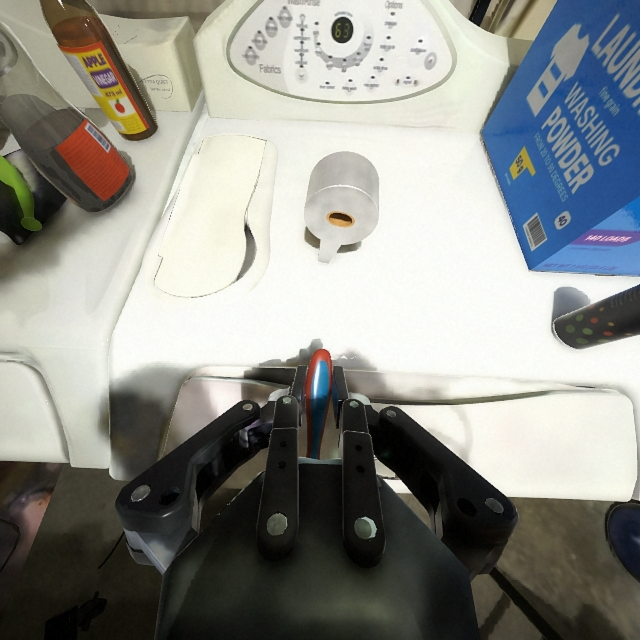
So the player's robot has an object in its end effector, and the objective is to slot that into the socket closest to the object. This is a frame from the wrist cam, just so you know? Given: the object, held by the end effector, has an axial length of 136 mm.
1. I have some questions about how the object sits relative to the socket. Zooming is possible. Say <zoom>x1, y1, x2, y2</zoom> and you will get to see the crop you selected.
<zoom>150, 110, 520, 480</zoom>
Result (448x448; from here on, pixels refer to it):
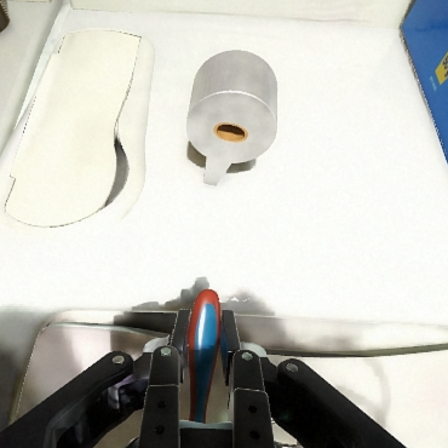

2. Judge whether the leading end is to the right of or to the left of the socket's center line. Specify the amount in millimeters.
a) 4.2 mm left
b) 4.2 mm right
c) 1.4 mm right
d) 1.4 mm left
a

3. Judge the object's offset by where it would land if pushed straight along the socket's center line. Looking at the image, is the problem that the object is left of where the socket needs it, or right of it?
It's left of it.

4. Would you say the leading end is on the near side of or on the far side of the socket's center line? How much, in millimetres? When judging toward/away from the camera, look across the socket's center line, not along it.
near side, 11.6 mm

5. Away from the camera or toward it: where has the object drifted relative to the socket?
Toward it

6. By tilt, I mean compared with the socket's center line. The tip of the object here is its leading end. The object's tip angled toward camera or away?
toward

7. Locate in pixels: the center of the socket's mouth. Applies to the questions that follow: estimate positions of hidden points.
(230, 132)

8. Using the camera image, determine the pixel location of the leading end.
(209, 288)

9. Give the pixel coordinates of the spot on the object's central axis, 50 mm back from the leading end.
(200, 373)

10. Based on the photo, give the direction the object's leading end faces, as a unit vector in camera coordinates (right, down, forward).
[0.10, -0.99, 0.09]

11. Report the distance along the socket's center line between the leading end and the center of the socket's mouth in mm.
137.7 mm

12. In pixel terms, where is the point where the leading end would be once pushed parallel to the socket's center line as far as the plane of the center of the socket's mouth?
(226, 120)

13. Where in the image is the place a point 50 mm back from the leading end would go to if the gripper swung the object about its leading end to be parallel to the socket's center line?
(199, 378)
